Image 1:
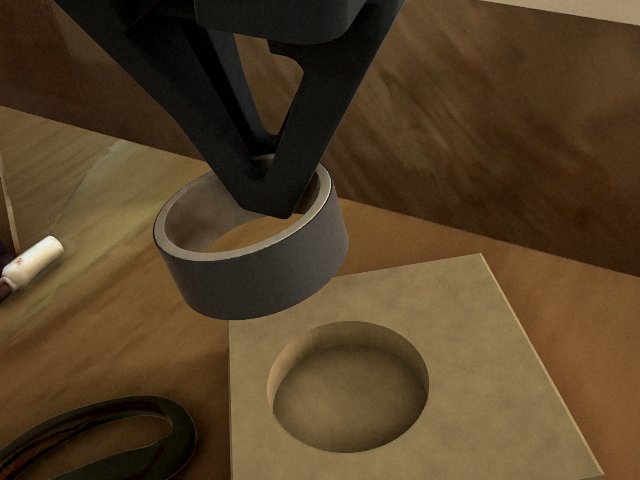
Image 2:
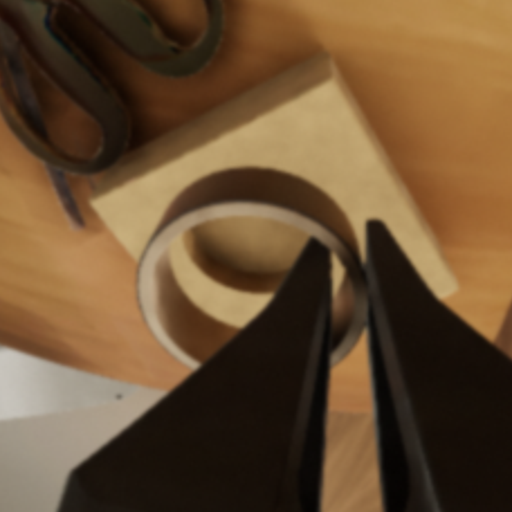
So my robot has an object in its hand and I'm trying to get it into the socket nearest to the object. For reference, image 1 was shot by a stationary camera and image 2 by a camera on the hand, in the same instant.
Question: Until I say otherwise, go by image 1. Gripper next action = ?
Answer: Tilt the object's tail end 8.0° right and 3.4° closer to the camera, pivoting on its leading end. Move the object 17 mm right and 12 mm closer to the camera. Then push it straight in.
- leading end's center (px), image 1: [263, 258]
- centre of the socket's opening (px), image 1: [347, 380]
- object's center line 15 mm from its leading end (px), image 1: [245, 211]
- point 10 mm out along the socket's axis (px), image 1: [344, 356]
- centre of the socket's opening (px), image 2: [256, 237]
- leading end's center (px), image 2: [256, 260]
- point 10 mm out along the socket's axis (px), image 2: [255, 257]
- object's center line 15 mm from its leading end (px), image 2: [252, 297]
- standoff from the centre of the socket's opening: 38 mm
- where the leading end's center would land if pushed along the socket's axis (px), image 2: [262, 176]
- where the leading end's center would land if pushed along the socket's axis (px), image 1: [283, 356]
